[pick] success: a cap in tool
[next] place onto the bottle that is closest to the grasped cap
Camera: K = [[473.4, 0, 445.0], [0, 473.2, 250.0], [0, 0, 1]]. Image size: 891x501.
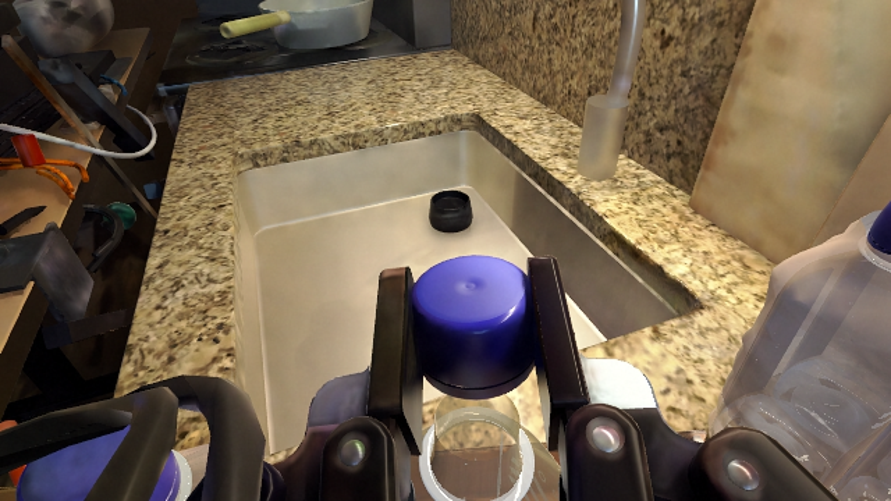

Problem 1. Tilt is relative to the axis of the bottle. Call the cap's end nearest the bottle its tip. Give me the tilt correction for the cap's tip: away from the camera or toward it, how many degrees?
Away from the camera, 4°

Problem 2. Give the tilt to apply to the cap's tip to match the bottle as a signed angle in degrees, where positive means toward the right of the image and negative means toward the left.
-4°

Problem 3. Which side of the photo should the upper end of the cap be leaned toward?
The right.

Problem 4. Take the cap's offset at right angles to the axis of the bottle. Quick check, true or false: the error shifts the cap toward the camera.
False

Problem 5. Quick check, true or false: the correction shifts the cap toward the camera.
True
